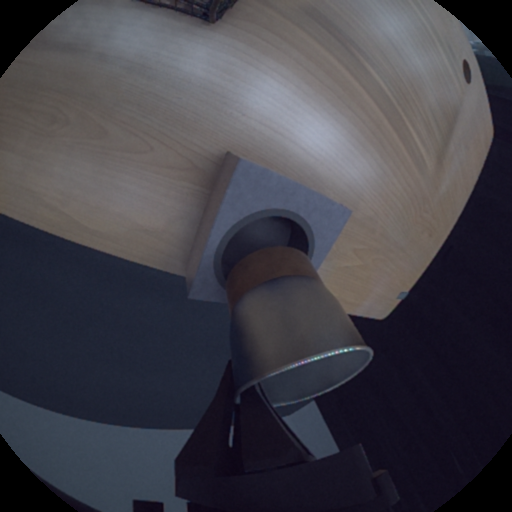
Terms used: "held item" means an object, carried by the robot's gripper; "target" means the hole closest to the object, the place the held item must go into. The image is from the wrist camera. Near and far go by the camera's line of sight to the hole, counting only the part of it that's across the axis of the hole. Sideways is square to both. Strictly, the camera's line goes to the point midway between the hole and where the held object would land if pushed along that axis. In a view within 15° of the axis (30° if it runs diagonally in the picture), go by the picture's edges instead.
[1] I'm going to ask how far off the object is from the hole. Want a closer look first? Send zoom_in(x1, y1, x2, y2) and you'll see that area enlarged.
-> zoom_in(70, 170, 360, 460)
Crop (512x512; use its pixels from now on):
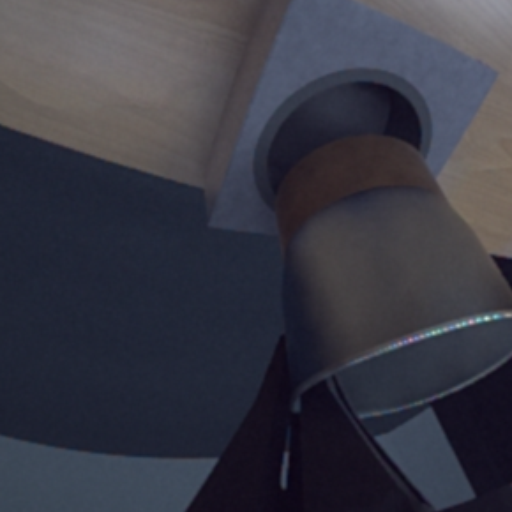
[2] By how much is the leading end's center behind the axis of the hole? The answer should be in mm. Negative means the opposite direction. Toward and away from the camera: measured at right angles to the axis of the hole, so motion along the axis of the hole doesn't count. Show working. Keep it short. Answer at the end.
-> Leading end at (354,199), hole at (348,158)
Gap along the axis ≈ 12.4 mm
Pushed straight in, it lands at (345,182)
Its miss has a component of 19.1 px away from the viewer
Scale that way ≈ 1.65 px/mm
Offset = 19.1 / 1.65 = 11.6 mm
Answer: +11.6
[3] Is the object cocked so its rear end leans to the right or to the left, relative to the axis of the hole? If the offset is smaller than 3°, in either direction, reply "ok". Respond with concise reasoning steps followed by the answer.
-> Leading end at (354,199)
50 mm back along its center line: (389,297)
If it were straight, that would be at (405,290)
The difference has a component of 17.7 px to the left
At about 2.88 px/mm, that's 17.7 / 2.88 = 6.1 mm
Its rear end leans asin(6.1 / 50) = 7° that way, so its leading end points to the right
Answer: left
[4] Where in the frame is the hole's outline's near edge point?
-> (313,95)
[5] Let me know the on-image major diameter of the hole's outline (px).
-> 165 px
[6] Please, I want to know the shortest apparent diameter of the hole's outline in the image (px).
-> 126 px
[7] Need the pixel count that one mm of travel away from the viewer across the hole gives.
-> 1.7
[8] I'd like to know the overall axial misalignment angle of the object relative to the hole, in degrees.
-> 7°
